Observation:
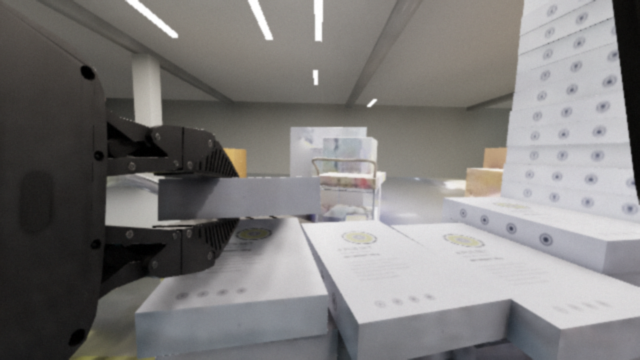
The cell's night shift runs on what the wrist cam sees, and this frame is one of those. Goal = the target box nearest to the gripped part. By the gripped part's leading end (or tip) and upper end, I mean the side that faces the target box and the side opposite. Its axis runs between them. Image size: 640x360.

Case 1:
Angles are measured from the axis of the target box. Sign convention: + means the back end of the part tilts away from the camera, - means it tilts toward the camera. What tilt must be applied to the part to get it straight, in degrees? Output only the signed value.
-11

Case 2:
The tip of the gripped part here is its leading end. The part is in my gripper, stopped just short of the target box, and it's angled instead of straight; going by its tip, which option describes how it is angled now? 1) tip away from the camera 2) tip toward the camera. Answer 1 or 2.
2

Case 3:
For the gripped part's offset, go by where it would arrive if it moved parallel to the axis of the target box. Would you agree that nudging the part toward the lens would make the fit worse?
No

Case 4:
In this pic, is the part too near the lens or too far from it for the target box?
Too far

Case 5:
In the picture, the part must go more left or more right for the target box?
More left

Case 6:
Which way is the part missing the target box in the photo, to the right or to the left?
It's missing it to the right.
